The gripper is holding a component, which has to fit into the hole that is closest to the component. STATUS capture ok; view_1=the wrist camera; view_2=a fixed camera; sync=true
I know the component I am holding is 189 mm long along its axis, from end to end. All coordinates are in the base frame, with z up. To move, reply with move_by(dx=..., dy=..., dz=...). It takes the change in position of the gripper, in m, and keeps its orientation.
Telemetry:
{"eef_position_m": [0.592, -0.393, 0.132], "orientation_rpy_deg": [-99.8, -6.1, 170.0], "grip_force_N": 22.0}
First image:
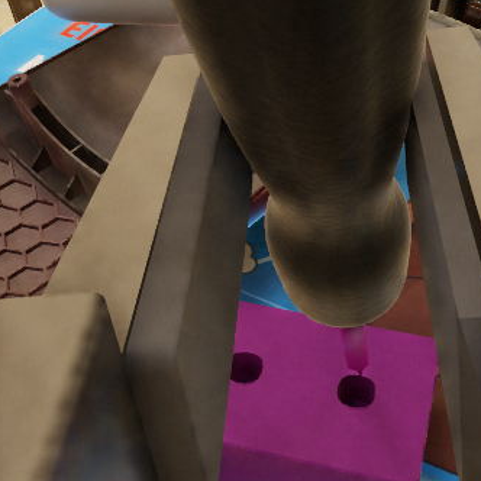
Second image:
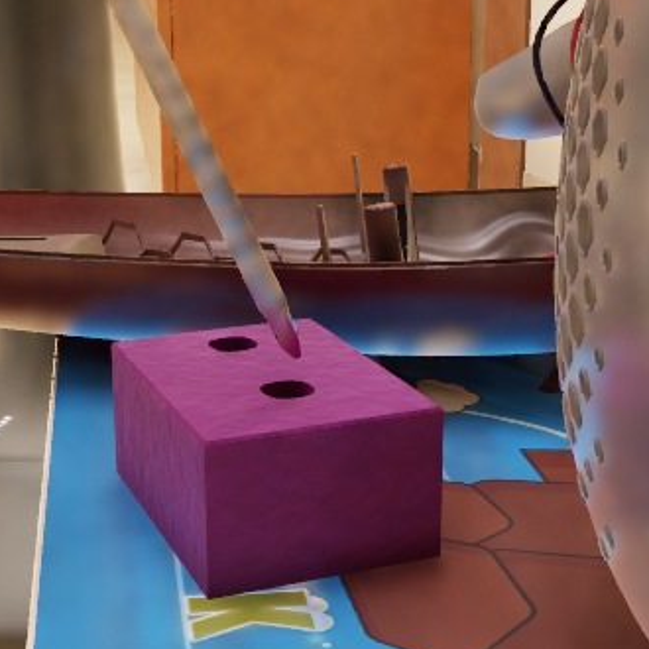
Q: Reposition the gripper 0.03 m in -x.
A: move_by(dx=-0.030, dy=0.000, dz=0.000)
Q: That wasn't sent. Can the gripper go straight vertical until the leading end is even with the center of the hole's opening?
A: move_by(dx=0.000, dy=0.000, dz=-0.005)
